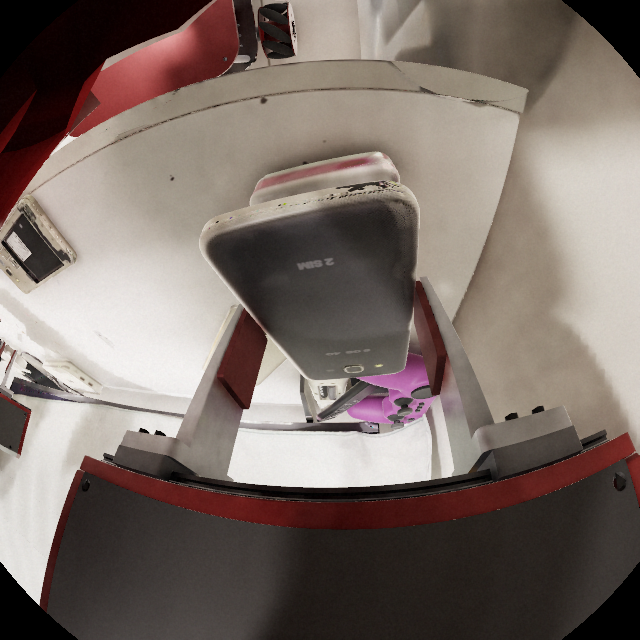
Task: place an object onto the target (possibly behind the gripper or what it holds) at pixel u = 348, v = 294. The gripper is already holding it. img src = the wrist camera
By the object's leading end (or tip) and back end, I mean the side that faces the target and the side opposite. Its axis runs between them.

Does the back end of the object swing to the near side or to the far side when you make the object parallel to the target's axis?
near side

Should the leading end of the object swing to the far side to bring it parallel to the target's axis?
yes

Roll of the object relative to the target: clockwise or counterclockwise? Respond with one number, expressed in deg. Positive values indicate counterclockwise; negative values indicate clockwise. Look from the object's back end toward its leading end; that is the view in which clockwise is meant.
-1

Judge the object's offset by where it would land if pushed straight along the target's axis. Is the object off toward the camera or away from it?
toward

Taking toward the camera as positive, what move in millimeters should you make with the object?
-18.8 mm

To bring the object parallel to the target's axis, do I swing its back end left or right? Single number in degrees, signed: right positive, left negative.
0

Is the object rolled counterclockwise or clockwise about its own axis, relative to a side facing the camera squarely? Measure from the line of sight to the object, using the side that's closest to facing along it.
counterclockwise

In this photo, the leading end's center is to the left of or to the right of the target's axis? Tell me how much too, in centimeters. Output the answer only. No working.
left, 0.67 cm
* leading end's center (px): [337, 316]
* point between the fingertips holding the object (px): [333, 312]
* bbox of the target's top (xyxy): [251, 174, 402, 357]
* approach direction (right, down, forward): [0.02, -0.80, 0.60]
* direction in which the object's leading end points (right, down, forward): [0.00, -0.86, 0.51]
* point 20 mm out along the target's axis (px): [350, 319]
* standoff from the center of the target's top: 3.20 cm
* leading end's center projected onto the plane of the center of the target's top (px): [336, 272]
